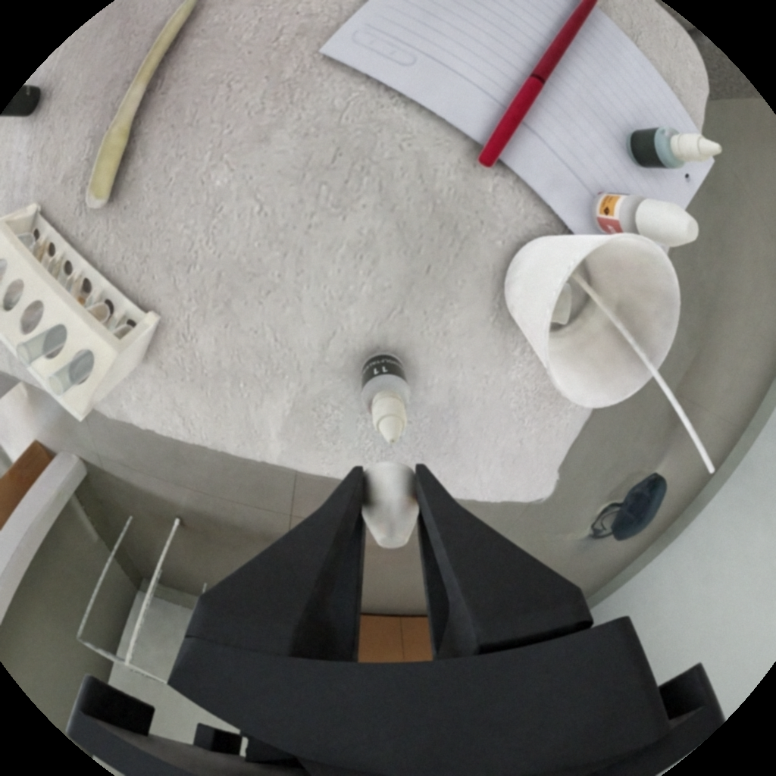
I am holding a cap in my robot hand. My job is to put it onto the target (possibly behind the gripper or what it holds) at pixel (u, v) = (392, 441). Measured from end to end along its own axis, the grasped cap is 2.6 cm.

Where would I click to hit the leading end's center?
(388, 478)

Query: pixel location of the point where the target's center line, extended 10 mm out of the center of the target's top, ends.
(394, 459)

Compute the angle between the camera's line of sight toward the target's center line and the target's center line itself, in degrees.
40°

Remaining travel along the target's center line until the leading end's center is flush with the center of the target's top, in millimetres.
12 mm

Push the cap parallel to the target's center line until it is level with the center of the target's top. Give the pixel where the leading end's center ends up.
(386, 455)

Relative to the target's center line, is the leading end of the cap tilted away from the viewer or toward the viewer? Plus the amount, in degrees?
Toward, 4°

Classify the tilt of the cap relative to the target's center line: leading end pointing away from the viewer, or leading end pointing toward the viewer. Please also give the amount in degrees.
Toward, 4°

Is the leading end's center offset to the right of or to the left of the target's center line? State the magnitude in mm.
Left, 3 mm

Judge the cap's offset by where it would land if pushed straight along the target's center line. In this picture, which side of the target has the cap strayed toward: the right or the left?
It has strayed toward the left.

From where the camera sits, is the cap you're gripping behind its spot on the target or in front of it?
Behind

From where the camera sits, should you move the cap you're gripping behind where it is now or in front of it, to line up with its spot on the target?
In front
